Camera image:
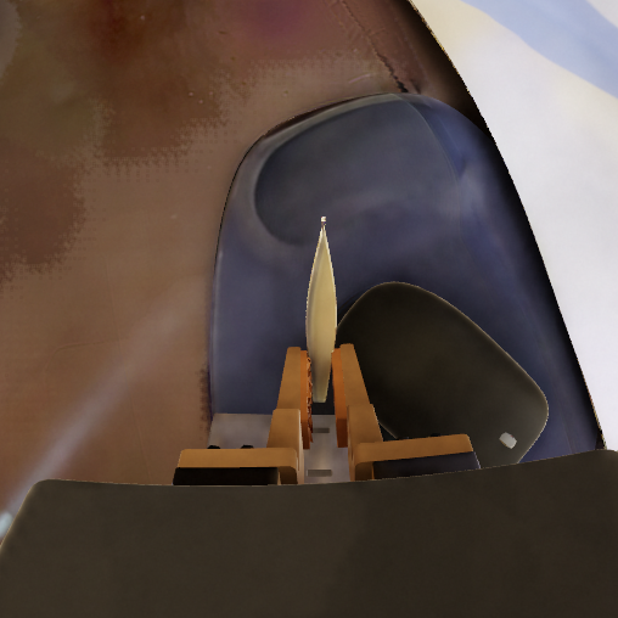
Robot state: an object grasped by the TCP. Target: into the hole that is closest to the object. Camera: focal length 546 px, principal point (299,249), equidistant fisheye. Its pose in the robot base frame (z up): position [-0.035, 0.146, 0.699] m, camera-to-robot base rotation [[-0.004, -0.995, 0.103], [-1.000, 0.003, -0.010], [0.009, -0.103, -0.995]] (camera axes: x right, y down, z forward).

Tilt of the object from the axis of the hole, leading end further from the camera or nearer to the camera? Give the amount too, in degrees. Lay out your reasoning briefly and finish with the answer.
If it were straight, the object would be seen about 53° from end-on
It's seen about 47° from end-on
Its rear end leans 53 - 47 = 6° nearer to the camera, so its leading end points further from the camera
Answer: Further, 6°

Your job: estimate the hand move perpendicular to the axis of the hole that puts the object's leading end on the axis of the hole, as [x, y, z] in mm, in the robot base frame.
[0.0, 0.2, 0.0]

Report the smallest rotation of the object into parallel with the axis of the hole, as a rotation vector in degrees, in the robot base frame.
[0, 6, 0]

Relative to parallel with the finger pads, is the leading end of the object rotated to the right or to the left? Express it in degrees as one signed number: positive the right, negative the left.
-4

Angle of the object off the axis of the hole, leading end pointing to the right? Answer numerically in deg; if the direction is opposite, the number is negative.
0

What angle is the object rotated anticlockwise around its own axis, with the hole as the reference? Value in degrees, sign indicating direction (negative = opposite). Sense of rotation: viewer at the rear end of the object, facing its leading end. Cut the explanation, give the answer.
-1
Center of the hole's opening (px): (318,430)
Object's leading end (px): (319,400)
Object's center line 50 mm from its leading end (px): (322,276)
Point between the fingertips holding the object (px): (321,363)
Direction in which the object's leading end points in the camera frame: [0.00, 0.89, 0.45]
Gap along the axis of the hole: 13.8 mm
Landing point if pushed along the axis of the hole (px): (318,430)
